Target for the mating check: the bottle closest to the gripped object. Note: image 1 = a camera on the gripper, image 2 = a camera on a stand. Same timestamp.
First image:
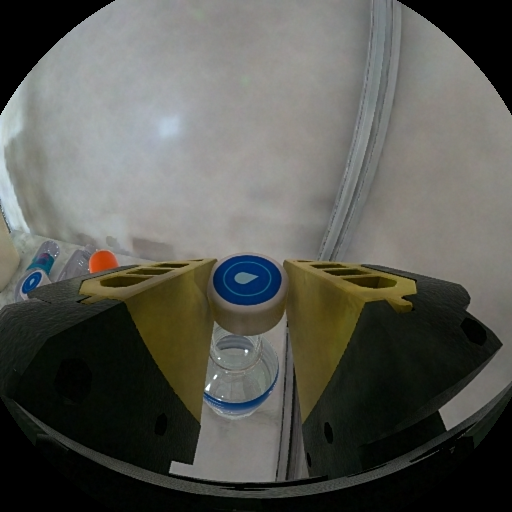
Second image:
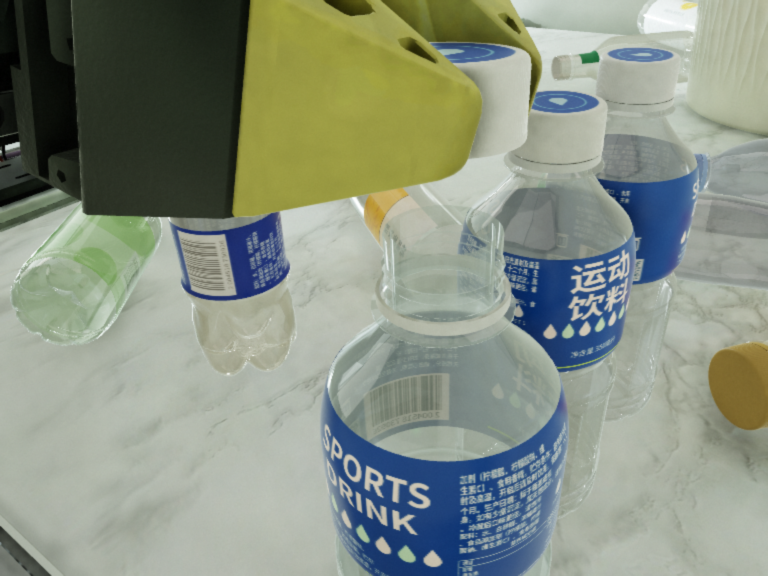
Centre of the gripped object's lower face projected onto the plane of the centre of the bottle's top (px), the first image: [244, 329]
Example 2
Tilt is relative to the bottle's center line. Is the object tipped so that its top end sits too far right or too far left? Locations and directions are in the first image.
left
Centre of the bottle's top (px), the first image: [235, 333]
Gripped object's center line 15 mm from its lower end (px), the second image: [445, 53]
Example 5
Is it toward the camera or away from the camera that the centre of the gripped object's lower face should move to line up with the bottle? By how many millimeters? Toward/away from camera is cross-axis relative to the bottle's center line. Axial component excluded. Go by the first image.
Toward, 2.5 mm
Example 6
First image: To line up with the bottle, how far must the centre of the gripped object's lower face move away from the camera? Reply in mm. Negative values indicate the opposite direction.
-2.5
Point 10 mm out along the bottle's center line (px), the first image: [235, 323]
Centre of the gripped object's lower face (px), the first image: [247, 302]
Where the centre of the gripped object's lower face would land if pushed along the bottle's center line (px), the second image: [443, 241]
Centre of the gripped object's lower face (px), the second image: [444, 136]
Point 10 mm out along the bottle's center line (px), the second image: [442, 187]
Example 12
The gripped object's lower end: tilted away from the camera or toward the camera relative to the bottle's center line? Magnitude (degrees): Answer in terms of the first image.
Away, 1°
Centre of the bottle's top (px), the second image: [442, 230]
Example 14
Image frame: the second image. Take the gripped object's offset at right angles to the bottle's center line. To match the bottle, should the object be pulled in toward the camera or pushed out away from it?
Pushed out
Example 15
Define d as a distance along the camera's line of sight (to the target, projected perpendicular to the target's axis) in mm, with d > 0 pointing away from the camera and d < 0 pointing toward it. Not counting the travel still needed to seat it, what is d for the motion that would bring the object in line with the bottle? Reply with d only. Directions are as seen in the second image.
5.1
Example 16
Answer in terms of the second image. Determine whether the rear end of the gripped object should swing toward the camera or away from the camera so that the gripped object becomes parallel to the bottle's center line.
Toward
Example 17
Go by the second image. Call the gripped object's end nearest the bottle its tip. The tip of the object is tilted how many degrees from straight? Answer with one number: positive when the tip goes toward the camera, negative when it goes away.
+4°
